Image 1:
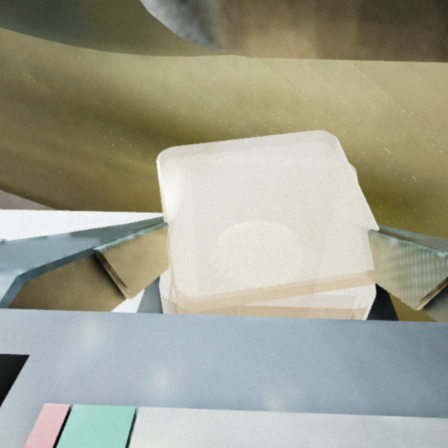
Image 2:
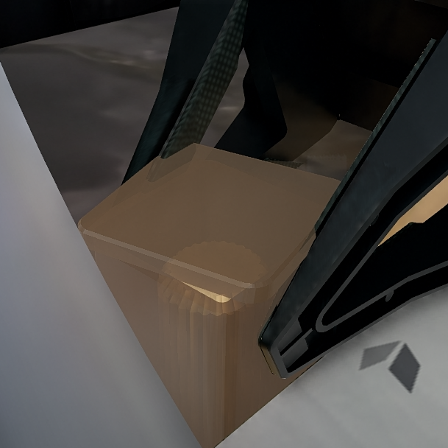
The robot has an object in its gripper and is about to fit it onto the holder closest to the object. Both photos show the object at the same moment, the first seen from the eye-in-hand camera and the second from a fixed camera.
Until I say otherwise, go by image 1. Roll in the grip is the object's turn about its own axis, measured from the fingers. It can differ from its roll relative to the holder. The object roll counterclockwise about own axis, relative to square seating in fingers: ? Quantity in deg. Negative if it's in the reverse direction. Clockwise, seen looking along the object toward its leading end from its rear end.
12.5
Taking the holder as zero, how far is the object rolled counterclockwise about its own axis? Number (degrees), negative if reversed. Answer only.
12.3
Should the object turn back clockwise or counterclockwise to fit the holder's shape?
clockwise
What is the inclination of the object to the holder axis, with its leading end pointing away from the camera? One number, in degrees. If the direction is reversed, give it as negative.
0.6
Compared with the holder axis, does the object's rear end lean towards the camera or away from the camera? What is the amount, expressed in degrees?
Towards, 0.6°
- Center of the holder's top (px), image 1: (266, 222)
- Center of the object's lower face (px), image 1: (264, 215)
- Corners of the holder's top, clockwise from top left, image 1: (177, 153), (354, 158), (381, 310), (155, 302)
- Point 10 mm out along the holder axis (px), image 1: (270, 187)
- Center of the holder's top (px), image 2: (212, 226)
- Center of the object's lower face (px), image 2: (214, 220)
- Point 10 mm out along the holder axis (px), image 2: (212, 182)
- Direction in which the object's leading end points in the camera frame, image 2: [0.07, 0.80, 0.59]
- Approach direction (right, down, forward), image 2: [0.08, 0.80, 0.59]
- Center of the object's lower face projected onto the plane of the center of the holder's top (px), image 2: (214, 228)
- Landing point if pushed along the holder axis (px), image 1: (263, 220)
